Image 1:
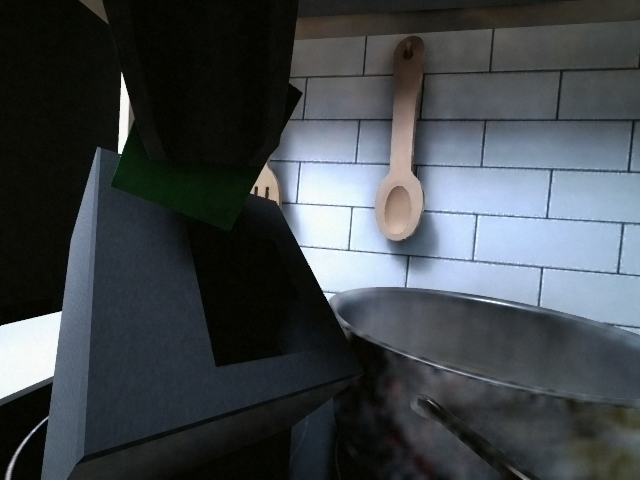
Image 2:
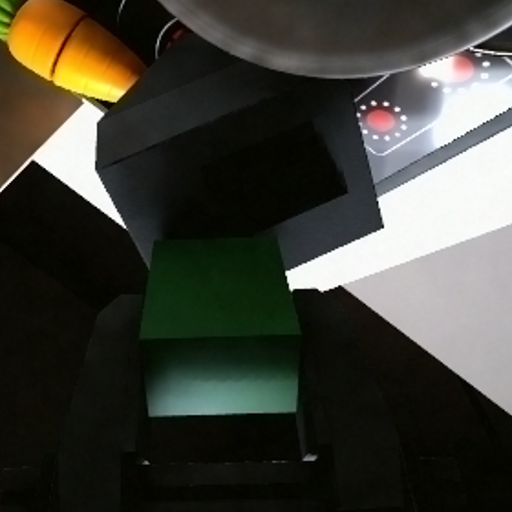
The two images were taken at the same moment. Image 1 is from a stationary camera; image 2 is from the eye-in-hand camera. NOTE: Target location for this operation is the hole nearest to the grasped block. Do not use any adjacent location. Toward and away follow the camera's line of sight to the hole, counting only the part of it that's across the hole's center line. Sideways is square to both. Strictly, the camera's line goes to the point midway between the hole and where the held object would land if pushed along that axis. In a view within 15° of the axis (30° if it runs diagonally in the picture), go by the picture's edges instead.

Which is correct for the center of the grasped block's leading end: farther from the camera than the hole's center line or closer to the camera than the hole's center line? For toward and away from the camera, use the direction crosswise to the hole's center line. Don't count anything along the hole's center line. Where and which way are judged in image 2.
farther

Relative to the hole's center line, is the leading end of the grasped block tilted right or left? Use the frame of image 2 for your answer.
right

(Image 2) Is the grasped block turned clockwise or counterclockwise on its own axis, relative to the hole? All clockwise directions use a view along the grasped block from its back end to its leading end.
clockwise

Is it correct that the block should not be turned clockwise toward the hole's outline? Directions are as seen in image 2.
Yes
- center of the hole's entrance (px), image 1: (253, 285)
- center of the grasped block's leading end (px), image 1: (184, 185)
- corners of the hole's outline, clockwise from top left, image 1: (185, 224), (273, 240), (322, 348), (215, 367)
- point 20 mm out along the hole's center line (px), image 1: (291, 236)
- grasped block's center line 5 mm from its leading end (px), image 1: (191, 170)
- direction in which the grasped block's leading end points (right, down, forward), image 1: [-0.52, 0.80, 0.29]
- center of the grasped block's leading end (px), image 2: (216, 272)
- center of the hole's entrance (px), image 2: (278, 180)
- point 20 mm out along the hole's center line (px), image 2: (303, 214)
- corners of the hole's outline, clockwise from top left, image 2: (200, 167), (327, 112), (348, 192), (232, 243)
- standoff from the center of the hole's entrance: 7.3 mm
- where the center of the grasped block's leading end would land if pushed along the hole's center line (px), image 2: (211, 258)
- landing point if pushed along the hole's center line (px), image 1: (175, 204)

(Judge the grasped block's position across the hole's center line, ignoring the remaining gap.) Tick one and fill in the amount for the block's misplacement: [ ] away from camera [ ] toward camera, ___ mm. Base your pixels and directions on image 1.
Away from camera, 16.2 mm
